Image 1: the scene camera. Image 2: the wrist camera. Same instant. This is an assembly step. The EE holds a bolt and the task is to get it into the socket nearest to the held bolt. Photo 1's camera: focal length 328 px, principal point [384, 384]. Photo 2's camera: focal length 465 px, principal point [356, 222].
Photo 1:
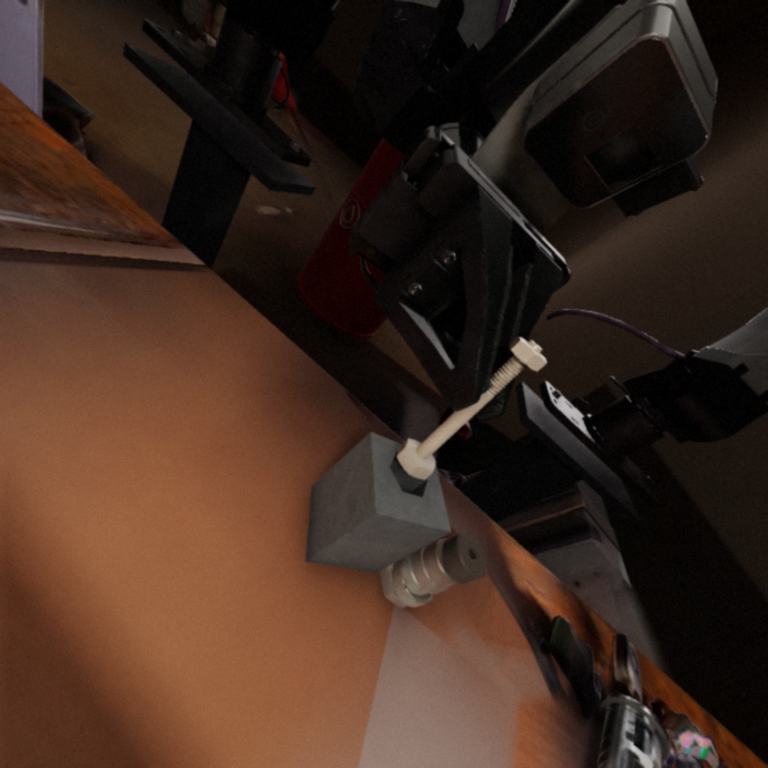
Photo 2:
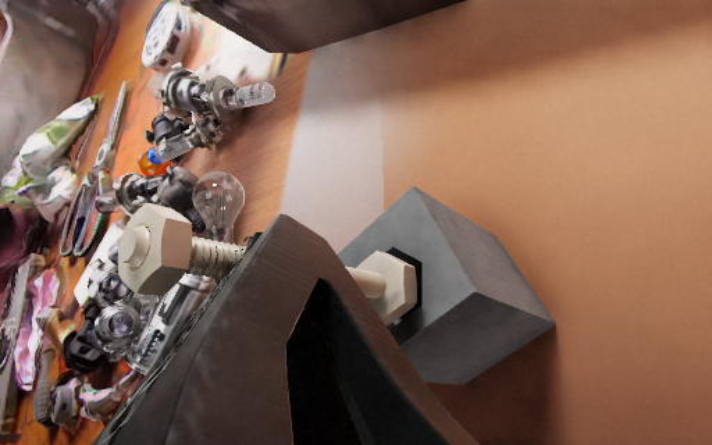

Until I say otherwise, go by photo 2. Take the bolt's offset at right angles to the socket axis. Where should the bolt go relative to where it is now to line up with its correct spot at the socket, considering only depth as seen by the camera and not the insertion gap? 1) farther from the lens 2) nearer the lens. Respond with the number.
1

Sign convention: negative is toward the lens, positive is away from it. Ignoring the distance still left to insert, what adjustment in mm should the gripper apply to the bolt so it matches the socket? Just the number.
2.8

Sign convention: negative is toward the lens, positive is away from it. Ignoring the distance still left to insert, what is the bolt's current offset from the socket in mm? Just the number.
-2.8

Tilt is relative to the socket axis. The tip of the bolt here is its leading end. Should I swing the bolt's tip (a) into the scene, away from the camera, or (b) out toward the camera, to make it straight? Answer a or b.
b

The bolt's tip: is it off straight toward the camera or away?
Away, by 5°.

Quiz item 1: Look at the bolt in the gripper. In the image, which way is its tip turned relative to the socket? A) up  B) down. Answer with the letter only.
A
